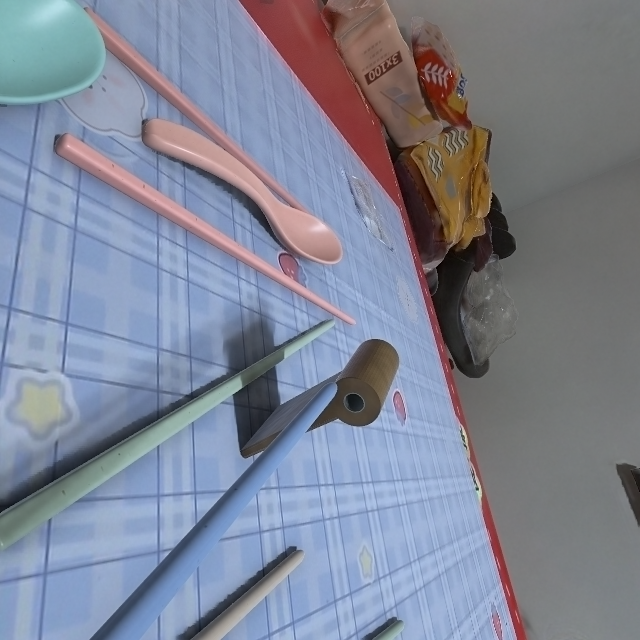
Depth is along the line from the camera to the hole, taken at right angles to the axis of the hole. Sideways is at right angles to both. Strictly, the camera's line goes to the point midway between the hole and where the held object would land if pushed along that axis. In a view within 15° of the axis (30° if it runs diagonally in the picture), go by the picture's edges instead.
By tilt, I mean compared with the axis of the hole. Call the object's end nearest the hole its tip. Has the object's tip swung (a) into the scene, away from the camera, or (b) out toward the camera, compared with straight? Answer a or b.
b
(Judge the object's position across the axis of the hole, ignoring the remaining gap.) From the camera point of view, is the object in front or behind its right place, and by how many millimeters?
In front, 2.9 mm
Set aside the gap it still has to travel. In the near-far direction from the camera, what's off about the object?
It's too near the camera.
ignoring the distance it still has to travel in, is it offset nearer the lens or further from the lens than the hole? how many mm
nearer the lens, 2.9 mm
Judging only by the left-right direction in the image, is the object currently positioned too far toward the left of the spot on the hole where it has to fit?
Yes
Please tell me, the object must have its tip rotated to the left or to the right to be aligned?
To the left.
